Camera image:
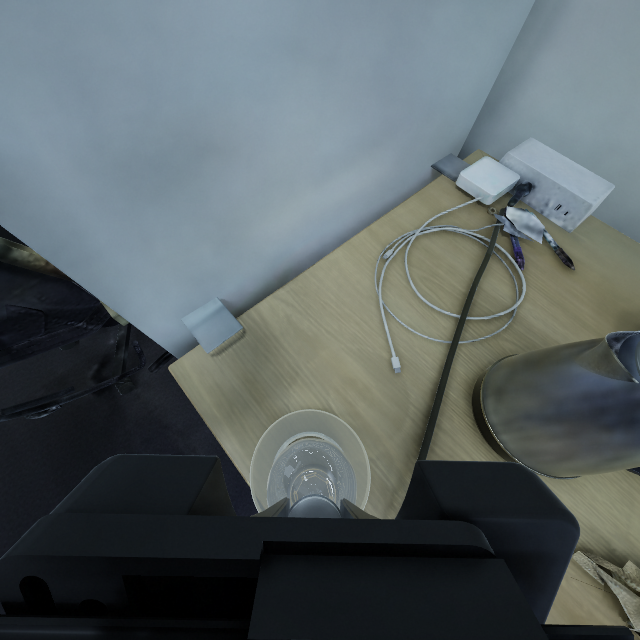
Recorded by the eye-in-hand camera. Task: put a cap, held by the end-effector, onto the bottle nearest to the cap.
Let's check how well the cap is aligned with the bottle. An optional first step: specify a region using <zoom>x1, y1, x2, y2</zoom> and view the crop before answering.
<zoom>250, 450, 410, 610</zoom>
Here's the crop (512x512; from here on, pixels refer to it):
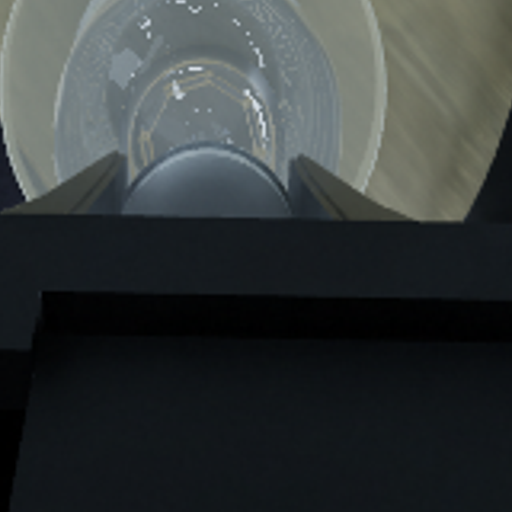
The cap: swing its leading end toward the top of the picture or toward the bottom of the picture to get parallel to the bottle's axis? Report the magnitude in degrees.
Can't tell exactly from this view: probably between 14 degrees up and 21 degrees down. I'd look again from closer, or from another side.
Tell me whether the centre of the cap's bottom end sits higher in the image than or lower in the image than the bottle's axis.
Lower
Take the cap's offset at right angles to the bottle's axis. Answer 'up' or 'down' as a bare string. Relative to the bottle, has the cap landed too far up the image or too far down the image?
down
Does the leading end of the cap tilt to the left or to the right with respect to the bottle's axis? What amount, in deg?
Hard to tell from this view: probably between 7 degrees left and 28 degrees right. A closer look or another angle would help.
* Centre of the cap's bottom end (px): (206,257)
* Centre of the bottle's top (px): (202,146)
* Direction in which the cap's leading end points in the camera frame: [-0.01, 0.49, 0.87]
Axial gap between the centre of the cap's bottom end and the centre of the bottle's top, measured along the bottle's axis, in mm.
Can't tell exactly from nearly end-on: roughly 5 to 24 mm. A look from the side would help.
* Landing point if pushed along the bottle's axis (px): (203,229)
